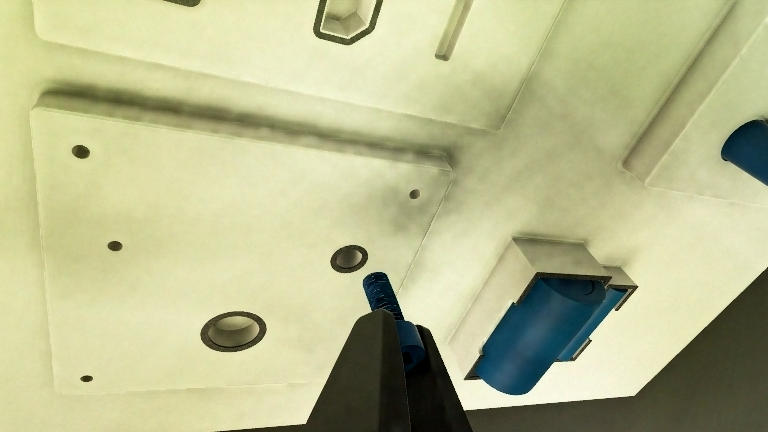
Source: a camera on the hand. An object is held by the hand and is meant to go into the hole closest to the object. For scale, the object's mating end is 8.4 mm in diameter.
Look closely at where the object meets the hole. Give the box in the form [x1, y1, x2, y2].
[280, 170, 440, 330]
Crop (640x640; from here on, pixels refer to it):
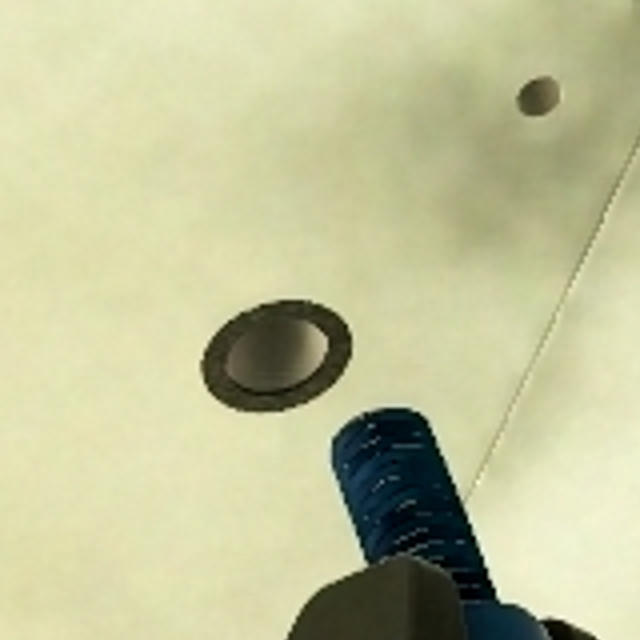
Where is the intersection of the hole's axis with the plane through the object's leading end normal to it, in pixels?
[320, 498]
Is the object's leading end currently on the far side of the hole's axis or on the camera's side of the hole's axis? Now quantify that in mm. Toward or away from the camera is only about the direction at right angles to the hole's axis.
4.2 mm to the camera's side
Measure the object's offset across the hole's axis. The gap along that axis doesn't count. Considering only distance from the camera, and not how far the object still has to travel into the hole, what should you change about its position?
Move it farther from the camera
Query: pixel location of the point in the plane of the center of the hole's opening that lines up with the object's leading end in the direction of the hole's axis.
[330, 302]
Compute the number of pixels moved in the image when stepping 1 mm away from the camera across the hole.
8.3
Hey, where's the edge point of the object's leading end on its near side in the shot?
[368, 405]
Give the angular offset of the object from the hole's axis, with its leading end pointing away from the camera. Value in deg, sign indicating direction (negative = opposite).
-1
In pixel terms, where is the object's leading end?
[379, 440]
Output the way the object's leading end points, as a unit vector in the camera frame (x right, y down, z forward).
[-0.27, -0.62, 0.73]
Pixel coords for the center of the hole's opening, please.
[277, 358]
